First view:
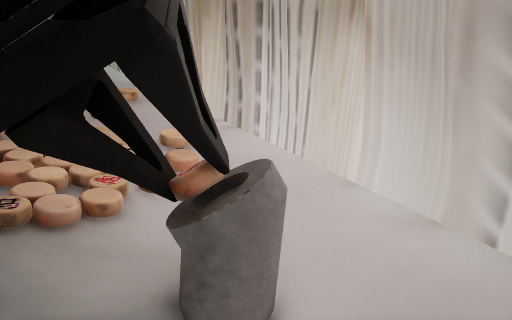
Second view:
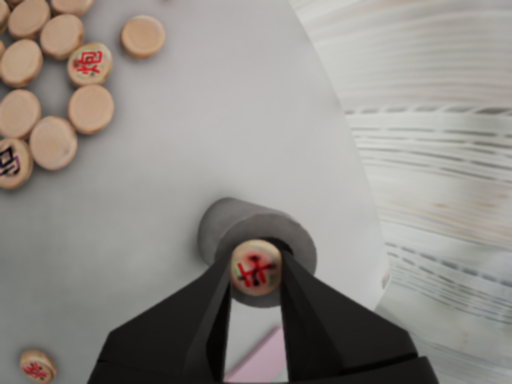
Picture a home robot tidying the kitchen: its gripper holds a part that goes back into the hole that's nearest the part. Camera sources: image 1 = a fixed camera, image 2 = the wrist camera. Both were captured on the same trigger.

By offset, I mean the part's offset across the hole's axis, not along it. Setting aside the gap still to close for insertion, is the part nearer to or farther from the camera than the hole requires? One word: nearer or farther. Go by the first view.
farther

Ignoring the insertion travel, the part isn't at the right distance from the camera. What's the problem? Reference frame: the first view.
It's too far from the camera.

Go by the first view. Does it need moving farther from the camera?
No.

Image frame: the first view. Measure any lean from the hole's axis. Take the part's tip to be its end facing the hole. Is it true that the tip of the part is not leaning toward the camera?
No

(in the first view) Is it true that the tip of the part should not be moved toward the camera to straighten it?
Yes

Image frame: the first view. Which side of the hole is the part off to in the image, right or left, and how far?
Left, 4.5 mm

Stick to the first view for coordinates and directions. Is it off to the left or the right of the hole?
left

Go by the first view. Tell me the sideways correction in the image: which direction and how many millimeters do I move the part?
Right, 4.5 mm
